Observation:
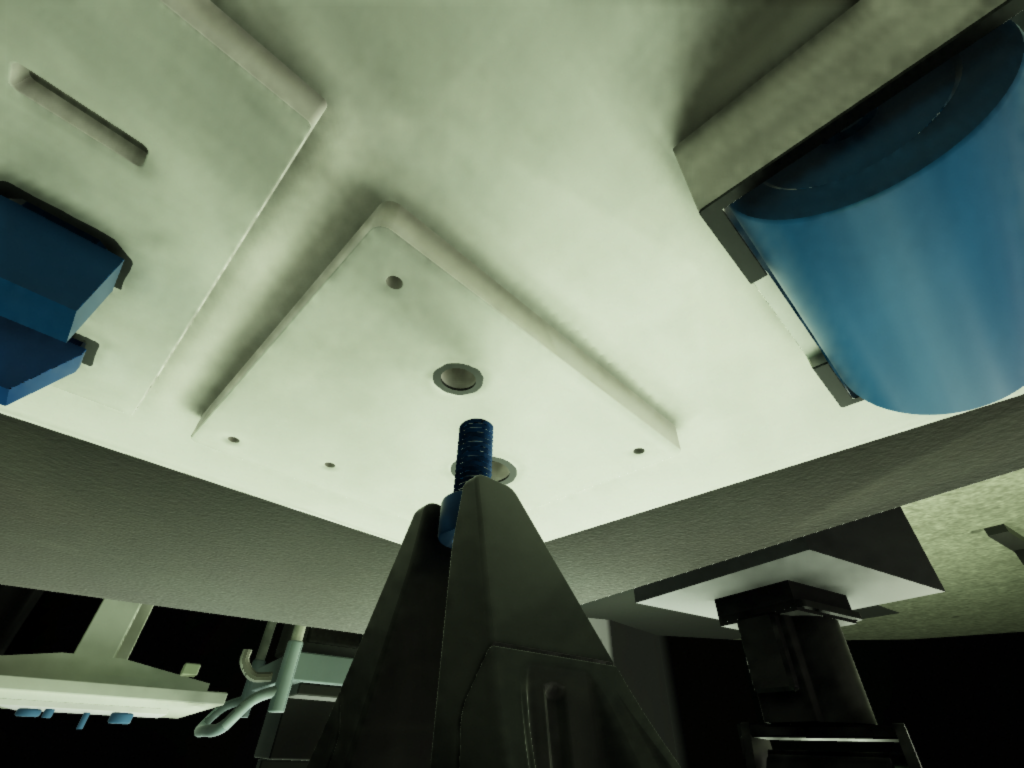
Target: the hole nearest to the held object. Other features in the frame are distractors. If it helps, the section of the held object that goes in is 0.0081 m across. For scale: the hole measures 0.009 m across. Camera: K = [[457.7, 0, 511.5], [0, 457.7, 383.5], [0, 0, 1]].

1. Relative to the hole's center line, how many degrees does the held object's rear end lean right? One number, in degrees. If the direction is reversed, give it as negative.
+1

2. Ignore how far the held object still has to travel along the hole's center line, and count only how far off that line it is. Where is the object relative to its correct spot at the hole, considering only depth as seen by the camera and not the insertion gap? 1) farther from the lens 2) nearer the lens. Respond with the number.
1

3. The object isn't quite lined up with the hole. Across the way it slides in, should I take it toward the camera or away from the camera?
toward

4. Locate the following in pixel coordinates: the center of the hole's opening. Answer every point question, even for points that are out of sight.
x=458, y=379

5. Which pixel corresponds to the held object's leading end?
x=476, y=427

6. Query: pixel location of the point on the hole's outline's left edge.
x=440, y=377

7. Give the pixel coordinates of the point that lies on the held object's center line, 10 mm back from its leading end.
x=474, y=463

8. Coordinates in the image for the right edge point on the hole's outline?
x=476, y=381

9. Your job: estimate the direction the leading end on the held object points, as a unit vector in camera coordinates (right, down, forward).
[0.00, -0.75, 0.66]

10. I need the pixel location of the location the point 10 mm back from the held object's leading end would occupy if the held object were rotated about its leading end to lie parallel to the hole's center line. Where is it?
x=472, y=464

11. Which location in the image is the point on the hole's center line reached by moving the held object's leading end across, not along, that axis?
x=452, y=421

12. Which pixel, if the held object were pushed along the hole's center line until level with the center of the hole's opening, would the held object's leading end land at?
x=480, y=385
